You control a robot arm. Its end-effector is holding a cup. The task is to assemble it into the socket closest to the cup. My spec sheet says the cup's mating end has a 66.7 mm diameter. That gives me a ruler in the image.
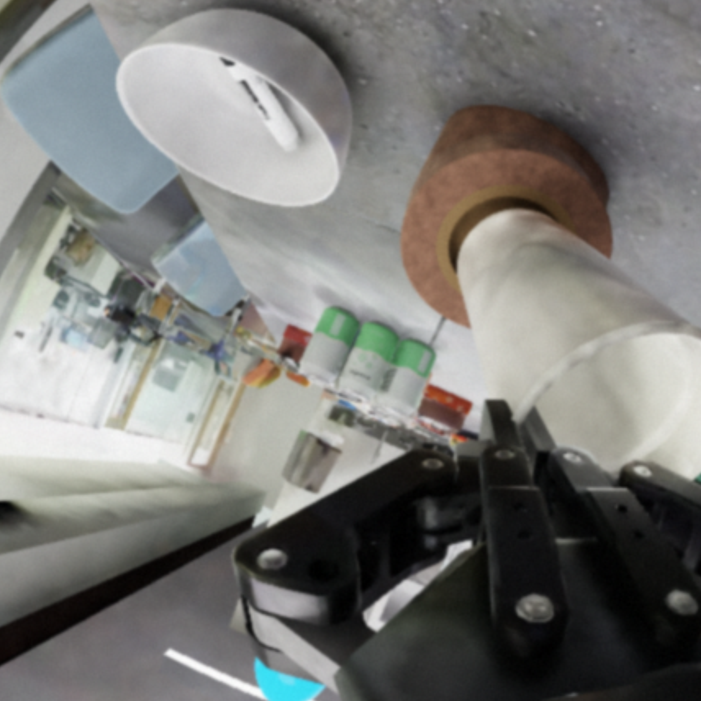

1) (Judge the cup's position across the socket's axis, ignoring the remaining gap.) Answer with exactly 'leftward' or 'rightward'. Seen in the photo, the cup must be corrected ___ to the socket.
leftward
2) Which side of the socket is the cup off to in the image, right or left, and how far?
Right, 2.4 mm
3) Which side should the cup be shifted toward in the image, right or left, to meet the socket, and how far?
Left, 2.4 mm
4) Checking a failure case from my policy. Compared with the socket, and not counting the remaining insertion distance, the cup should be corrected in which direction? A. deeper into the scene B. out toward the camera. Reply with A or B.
A
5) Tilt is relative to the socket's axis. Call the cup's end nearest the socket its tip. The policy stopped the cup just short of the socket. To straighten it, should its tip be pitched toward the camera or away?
Its tip should be pitched toward the camera.
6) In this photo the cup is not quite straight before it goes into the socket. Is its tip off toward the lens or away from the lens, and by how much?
Away from the lens, 4°
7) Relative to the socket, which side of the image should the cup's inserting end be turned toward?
Right
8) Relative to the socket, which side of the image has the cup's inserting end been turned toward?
Left
